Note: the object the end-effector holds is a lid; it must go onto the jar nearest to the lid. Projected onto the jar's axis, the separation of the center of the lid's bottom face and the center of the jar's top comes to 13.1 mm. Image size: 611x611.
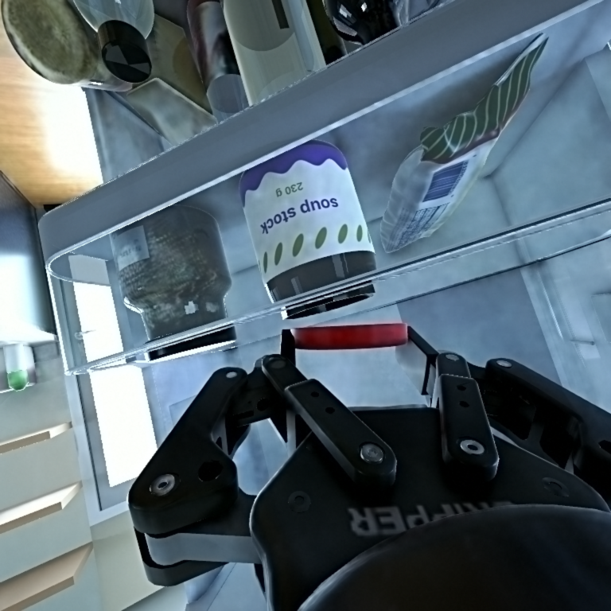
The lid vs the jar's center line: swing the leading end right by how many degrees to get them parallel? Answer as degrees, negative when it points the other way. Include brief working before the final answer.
Leading end at x=346, y=325
10 mm back along its center line: x=348, y=343
If it were straight, that would be at x=351, y=343
The difference has a component of 3.8 px left
At about 1.79 px/mm, that's 3.8 / 1.79 = 2.1 mm
Its back end leans asin(2.1 / 10) = 12° that way, so its leading end points right
Final answer: -12
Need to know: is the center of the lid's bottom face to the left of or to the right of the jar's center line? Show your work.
Leading end at x=346, y=325, jar at x=329, y=307
Gap along the axis ≈ 13.1 mm
Pushed straight on, it lands at x=340, y=303
Its miss has a component of 11.9 px right
Scale that way ≈ 1.72 px/mm
Offset = 11.9 / 1.72 = 6.9 mm
Final answer: Right
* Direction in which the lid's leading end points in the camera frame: [-0.05, -1.00, 0.08]
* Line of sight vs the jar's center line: 85°
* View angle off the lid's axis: 90°
